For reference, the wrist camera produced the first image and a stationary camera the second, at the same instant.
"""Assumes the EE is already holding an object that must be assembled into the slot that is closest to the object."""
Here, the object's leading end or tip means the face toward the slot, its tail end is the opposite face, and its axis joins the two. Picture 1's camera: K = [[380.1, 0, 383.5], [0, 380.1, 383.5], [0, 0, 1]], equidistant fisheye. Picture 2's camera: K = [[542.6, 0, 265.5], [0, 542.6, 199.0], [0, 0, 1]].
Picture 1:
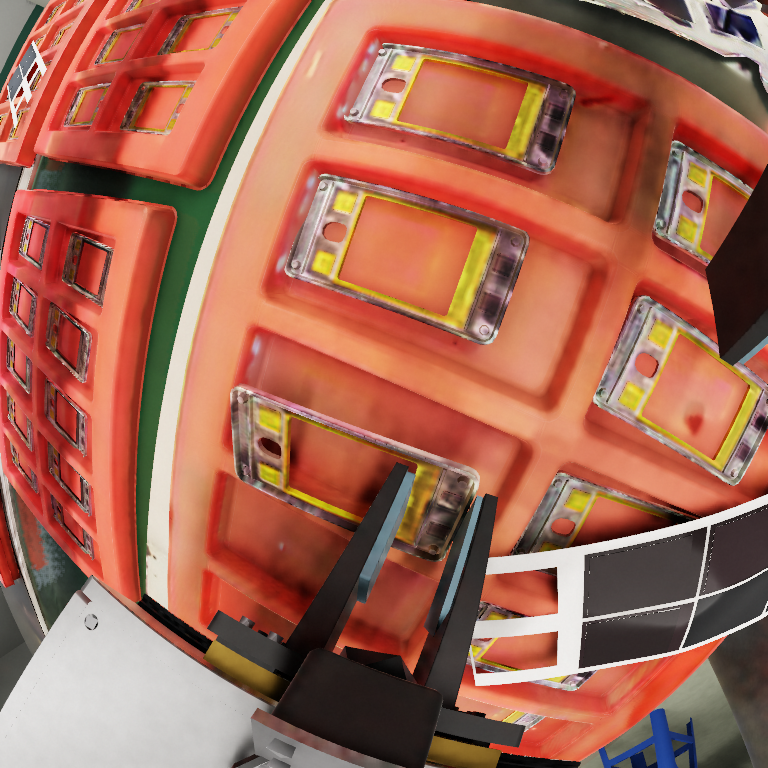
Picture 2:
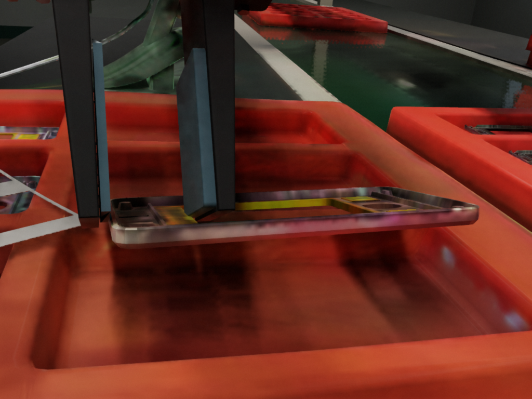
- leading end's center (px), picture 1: [340, 473]
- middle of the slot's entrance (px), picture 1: [359, 451]
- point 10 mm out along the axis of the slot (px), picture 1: [351, 459]
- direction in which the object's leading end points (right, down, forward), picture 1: [0.33, -0.41, 0.85]
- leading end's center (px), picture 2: [286, 219]
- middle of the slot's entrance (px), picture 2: [282, 274]
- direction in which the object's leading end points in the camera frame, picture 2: [0.00, 0.99, 0.14]
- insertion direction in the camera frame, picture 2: [-0.07, 0.91, 0.40]
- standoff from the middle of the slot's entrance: 1.51 cm
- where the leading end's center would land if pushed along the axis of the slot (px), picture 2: [281, 265]
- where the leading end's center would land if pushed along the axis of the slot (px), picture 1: [354, 460]

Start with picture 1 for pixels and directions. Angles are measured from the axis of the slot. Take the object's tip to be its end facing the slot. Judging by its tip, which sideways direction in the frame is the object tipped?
Right

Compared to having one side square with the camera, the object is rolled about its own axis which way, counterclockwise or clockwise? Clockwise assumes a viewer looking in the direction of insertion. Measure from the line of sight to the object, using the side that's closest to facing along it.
counterclockwise

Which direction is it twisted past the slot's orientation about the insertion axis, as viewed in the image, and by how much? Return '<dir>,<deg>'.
counterclockwise,5

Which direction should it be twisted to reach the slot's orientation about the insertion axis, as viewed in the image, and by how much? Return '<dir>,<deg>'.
clockwise,5

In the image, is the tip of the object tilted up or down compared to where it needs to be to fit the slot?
up

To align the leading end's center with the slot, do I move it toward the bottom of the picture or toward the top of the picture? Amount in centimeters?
up, 0.40 cm

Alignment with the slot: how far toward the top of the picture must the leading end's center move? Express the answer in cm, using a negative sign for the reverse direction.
0.40

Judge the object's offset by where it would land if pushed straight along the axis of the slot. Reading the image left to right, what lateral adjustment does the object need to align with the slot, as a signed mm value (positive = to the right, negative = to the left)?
+2.5 mm

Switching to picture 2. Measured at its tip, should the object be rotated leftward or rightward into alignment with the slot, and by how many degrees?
Leftward, 5°

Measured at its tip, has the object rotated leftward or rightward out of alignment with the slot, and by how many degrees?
Rightward, 5°

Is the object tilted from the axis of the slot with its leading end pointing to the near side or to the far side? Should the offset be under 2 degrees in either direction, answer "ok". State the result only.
near side

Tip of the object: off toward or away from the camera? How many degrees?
Toward, 15°
